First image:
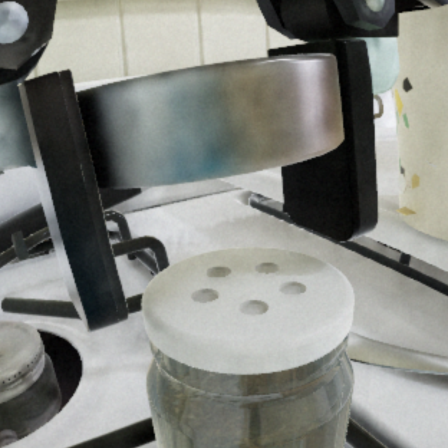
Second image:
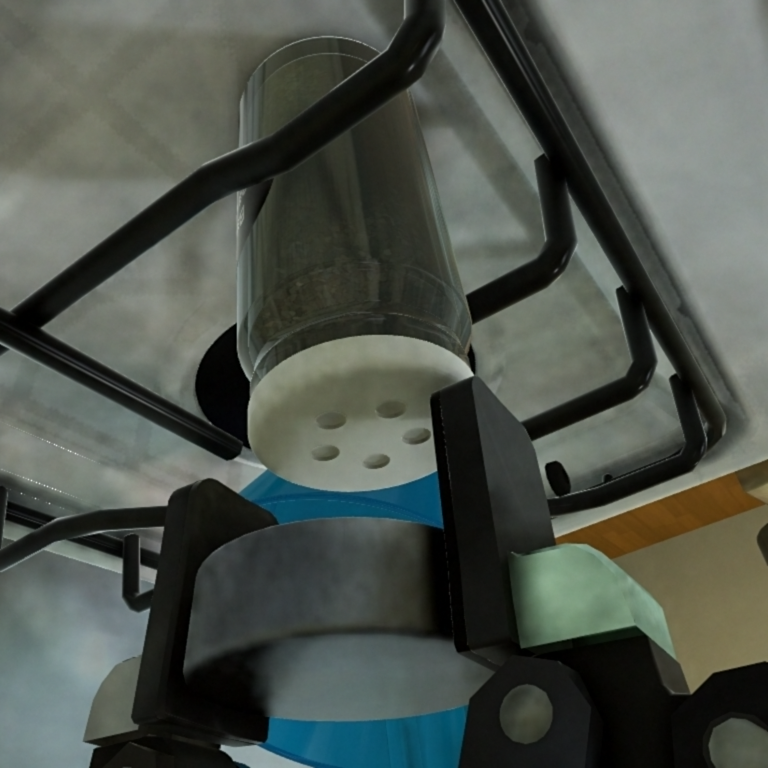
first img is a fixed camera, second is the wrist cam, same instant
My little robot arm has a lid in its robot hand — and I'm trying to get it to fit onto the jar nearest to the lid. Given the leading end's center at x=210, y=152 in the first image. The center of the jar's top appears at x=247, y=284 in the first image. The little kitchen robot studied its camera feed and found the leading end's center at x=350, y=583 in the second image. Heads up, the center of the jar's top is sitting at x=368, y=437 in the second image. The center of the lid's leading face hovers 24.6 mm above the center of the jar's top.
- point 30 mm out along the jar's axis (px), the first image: x=241, y=118
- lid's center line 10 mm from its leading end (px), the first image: x=200, y=92
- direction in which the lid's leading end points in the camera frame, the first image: [0.15, 0.88, 0.46]
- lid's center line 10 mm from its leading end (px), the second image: x=350, y=654
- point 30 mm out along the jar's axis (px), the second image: x=391, y=615
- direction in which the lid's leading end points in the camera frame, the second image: [-0.03, -0.79, 0.61]
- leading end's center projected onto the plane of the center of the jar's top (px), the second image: x=336, y=441
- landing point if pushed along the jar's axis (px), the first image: x=218, y=285

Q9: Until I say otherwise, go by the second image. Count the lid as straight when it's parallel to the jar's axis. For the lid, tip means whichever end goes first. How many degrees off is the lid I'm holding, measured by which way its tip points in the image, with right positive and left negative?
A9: 5°

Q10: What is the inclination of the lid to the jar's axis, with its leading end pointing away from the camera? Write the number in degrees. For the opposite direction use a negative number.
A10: 0

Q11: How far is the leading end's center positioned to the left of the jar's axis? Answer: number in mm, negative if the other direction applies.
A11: 5.3

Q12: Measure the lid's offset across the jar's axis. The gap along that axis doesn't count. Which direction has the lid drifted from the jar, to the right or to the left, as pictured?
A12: It has drifted to the left.

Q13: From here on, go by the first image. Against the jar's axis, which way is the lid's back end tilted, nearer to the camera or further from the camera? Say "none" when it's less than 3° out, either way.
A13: none
